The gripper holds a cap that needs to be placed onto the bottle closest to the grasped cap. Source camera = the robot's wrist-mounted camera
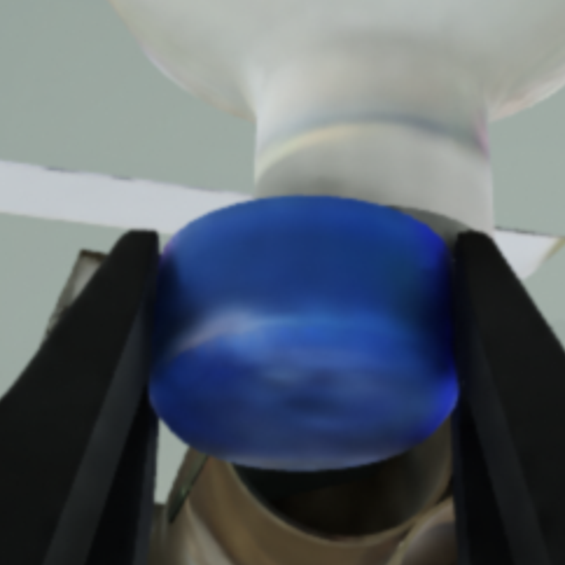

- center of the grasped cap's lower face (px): [307, 271]
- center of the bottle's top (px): [373, 268]
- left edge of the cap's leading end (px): [158, 270]
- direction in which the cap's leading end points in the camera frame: [-0.04, -0.82, 0.57]
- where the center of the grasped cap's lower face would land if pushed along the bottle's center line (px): [308, 252]
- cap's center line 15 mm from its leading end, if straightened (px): [304, 415]
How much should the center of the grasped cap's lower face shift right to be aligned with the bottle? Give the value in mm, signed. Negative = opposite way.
6.4
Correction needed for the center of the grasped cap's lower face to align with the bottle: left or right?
right
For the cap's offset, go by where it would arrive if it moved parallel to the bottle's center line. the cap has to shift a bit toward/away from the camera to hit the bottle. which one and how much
away, 3.2 mm
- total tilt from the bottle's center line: 0°
